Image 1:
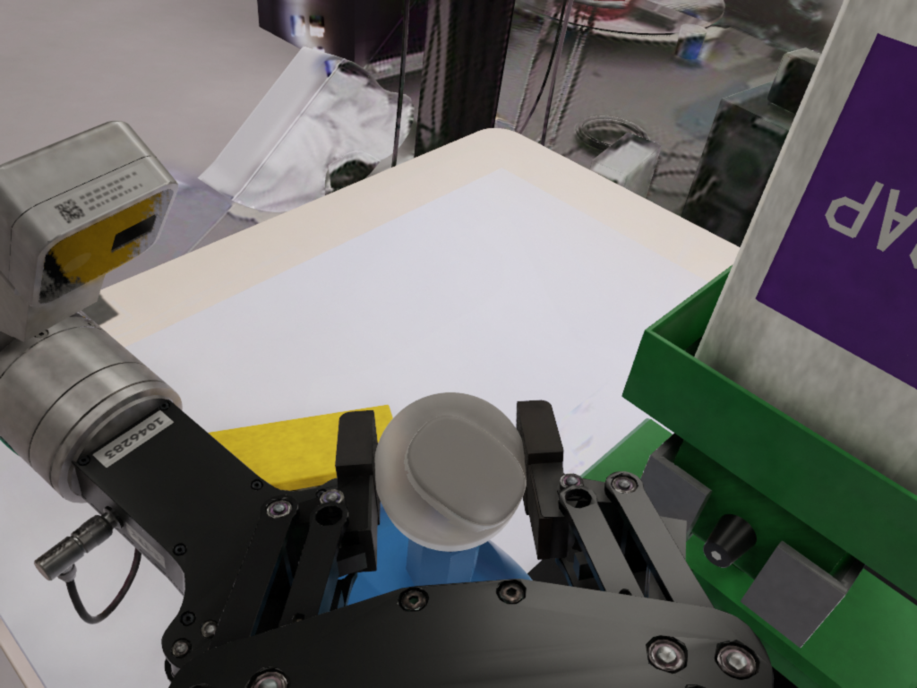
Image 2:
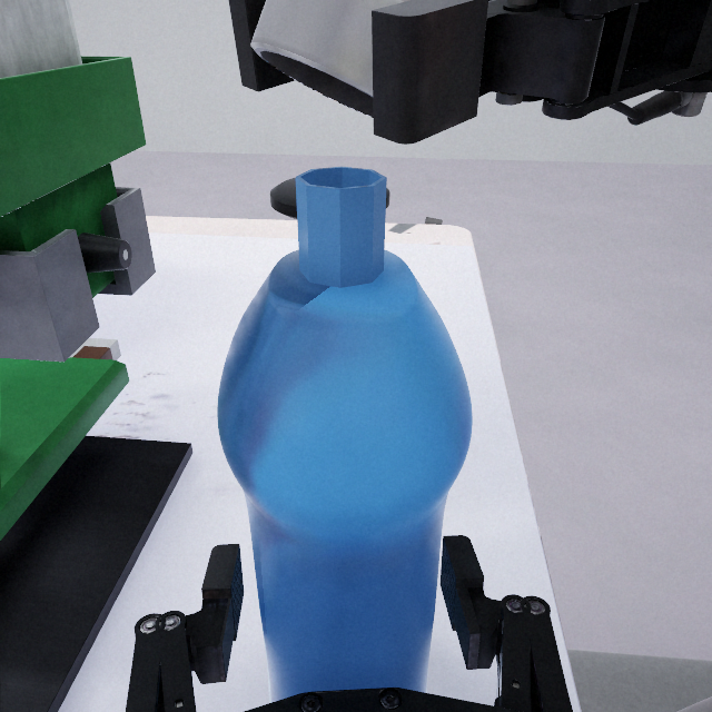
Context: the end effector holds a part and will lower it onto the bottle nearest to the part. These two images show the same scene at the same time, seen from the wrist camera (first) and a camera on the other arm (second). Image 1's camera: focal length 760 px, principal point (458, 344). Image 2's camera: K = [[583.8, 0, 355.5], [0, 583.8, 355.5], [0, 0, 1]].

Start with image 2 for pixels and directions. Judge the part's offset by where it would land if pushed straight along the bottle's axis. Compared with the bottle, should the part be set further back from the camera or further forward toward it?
Further back
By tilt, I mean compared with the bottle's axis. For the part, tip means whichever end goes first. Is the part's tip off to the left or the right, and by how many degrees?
The left, 23.9°
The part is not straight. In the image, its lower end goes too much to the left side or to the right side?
left
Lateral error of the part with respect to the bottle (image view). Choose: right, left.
Left
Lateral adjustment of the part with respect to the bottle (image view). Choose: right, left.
Right
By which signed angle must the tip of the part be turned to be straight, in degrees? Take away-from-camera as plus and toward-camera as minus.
+14.1°
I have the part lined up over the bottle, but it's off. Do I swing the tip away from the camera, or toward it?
Away from the camera.
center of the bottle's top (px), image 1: (447, 523)
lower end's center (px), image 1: (450, 477)
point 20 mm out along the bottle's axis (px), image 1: (455, 472)
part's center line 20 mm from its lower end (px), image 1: (451, 459)
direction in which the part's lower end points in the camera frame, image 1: [-0.02, 0.35, 0.94]
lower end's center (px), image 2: (335, 90)
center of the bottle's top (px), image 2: (340, 177)
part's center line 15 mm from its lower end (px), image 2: (369, 7)
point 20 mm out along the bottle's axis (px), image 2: (340, 66)
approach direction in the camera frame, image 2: [-0.01, 0.86, 0.51]
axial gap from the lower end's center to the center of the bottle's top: 16.1 mm
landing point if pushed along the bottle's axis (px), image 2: (336, 179)
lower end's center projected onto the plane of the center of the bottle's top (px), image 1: (444, 517)
